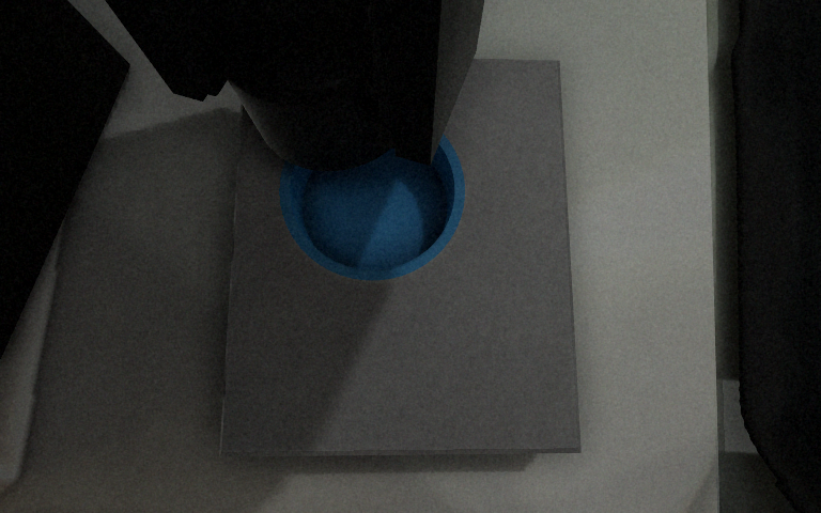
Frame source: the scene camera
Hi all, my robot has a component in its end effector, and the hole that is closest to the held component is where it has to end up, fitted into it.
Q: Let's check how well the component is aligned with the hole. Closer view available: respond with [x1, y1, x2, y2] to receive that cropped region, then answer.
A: [140, 0, 590, 450]
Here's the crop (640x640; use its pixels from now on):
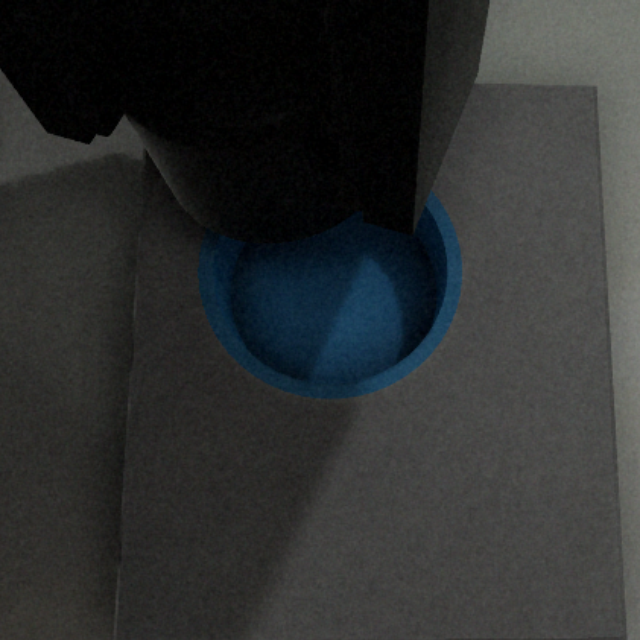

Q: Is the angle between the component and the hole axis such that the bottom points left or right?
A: Right

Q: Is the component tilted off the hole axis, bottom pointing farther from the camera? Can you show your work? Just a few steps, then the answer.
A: If it were straight, the component would be seen about 28° from end-on
It's seen about 40° from end-on
Its top leans 40 - 28 = 12° farther from the camera, so its bottom points closer to the camera
Final answer: No

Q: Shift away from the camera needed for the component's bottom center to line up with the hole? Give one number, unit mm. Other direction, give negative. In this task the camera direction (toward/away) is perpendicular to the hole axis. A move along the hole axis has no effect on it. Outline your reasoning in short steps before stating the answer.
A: Bottom at (278, 145), hole at (331, 267)
Gap along the axis ≈ 7.2 mm
Pushed straight in, it lands at (283, 167)
Its miss has a component of 107.4 px farther from the camera
Scale that way ≈ 6.01 px/mm
Offset = 107.4 / 6.01 = 17.9 mm
Final answer: -17.9
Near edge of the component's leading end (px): (295, 242)
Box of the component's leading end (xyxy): [166, 56, 391, 245]
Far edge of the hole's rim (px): (309, 160)
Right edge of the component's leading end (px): (389, 122)
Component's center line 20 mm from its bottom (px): (244, 37)
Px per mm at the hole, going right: 6.4
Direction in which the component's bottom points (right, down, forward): [0.05, 0.33, 0.94]
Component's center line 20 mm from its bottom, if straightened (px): (258, 63)
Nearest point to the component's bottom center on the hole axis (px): (329, 253)
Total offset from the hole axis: 18.4 mm
